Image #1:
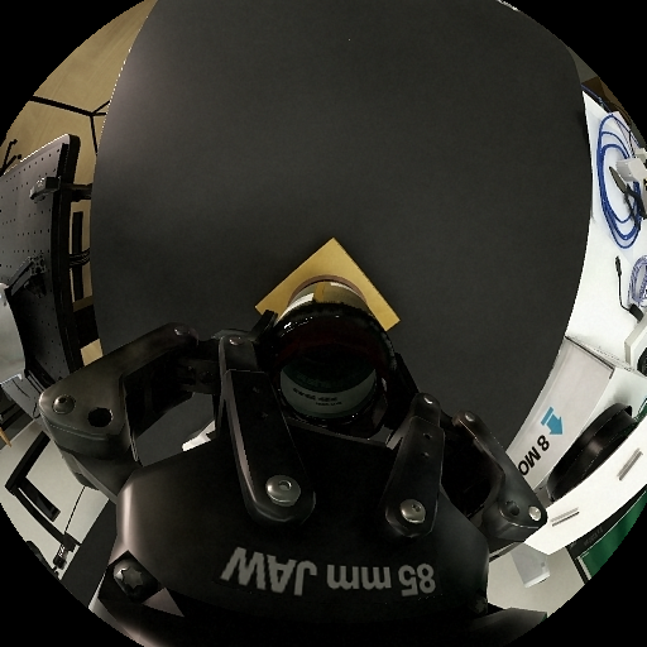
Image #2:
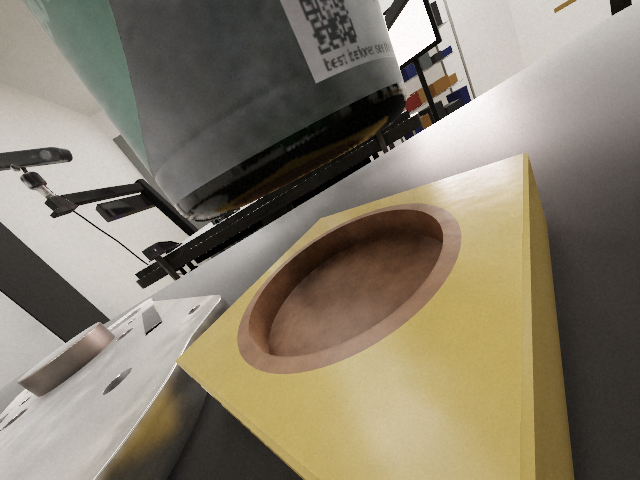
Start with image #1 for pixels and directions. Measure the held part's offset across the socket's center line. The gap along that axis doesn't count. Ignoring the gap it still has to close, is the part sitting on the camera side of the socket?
Yes

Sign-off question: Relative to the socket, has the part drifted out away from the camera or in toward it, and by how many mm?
In toward the camera, 6 mm

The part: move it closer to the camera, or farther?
Farther

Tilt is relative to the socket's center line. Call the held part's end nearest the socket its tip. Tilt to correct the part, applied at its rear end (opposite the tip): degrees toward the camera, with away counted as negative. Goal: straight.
-4°
